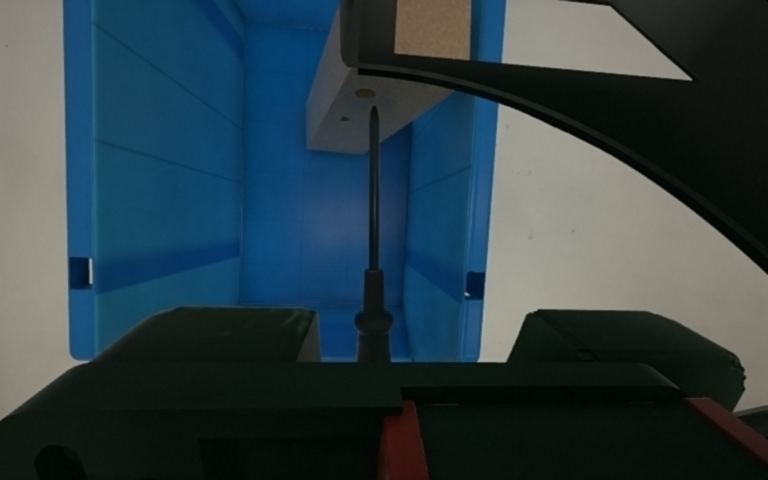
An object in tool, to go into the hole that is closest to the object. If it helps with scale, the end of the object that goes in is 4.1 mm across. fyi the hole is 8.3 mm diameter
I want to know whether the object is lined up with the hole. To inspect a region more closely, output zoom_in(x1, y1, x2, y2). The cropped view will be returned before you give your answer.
zoom_in(320, 70, 430, 180)
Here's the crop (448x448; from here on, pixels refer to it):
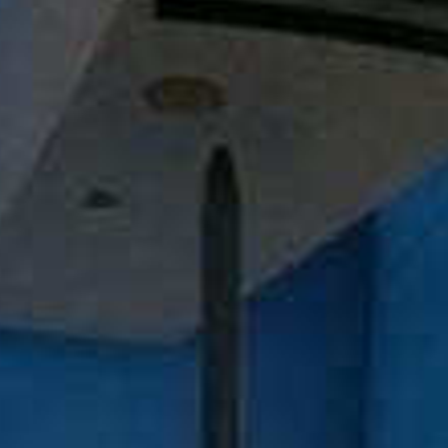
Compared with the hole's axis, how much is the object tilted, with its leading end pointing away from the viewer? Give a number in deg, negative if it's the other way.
-1
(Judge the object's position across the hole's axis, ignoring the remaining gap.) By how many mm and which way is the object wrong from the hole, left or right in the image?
3 mm right
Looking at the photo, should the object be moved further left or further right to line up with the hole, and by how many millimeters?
Further left, 3 mm
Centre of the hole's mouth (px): [184, 96]
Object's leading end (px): [221, 146]
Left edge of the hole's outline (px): [139, 94]
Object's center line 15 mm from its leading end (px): [220, 307]
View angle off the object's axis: 69°
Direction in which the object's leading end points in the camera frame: [0.00, -1.00, -0.08]
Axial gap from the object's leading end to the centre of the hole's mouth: 4 mm
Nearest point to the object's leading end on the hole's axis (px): [184, 139]
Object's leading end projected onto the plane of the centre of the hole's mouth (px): [221, 104]
